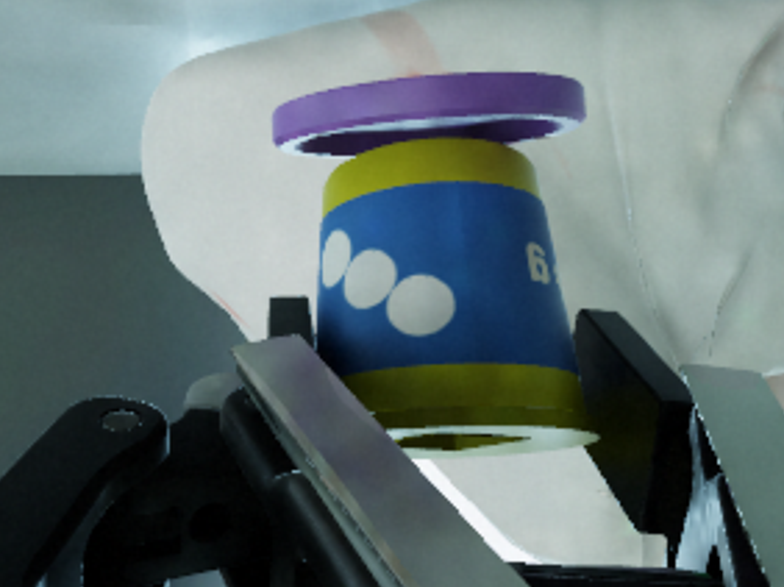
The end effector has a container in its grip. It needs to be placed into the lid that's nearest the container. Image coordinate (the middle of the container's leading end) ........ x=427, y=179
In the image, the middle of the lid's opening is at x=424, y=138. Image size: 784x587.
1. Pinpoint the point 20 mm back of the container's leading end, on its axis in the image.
x=435, y=286

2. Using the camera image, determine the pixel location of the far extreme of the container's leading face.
x=429, y=215

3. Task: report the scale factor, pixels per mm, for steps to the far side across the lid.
0.7

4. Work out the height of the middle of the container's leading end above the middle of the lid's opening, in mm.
6.0

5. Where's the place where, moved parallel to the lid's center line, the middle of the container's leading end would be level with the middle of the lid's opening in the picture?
x=425, y=146

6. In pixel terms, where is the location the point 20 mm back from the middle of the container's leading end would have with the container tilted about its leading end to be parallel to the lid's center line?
x=434, y=290

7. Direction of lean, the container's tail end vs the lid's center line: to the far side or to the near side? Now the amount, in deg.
18 degrees to the near side

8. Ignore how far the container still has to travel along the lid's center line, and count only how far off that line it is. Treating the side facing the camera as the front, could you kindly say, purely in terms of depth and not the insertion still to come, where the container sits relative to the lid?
Behind it

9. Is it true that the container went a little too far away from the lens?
Yes
